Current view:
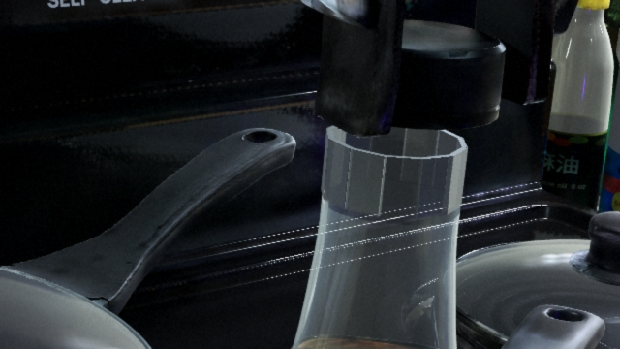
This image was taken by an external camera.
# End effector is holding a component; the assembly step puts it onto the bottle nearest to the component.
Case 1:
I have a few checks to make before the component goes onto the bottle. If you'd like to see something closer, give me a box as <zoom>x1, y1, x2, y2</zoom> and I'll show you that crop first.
<zoom>270, 0, 540, 270</zoom>
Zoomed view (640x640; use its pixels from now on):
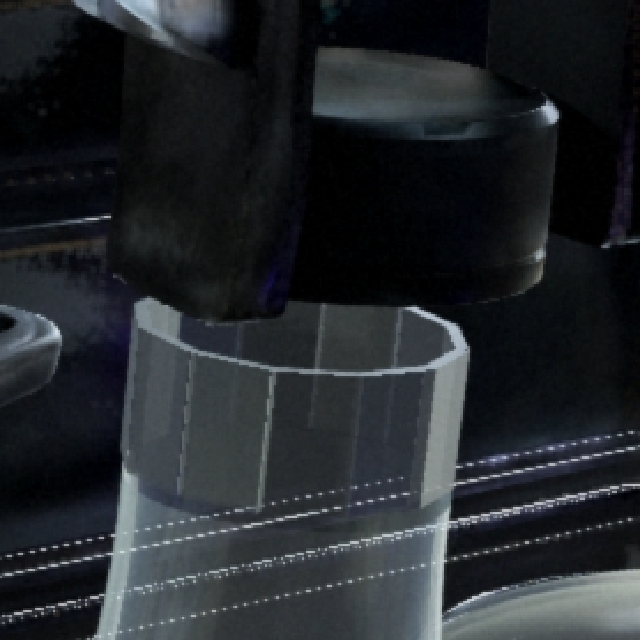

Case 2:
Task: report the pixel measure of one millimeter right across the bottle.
9.8

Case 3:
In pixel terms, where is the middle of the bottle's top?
(301, 326)

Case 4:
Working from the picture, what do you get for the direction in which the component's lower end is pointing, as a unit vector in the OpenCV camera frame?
[-0.07, 0.95, 0.29]

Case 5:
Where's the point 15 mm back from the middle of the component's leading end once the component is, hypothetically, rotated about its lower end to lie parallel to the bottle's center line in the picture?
(358, 126)

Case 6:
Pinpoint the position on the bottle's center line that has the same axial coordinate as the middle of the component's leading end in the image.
(306, 271)

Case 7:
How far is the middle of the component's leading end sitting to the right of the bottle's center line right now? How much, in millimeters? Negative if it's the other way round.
4

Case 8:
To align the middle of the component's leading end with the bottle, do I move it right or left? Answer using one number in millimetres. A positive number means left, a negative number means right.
4

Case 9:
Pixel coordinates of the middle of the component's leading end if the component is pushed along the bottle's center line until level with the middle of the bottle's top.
(337, 323)

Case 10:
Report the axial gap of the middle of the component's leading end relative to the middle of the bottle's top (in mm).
6 mm

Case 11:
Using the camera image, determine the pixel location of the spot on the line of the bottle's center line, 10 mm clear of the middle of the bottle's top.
(311, 232)

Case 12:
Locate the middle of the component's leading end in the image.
(343, 268)

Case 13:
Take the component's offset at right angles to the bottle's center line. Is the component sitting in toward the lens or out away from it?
out

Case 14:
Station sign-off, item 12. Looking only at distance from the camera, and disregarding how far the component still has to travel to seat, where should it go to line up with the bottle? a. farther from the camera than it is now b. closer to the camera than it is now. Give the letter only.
b
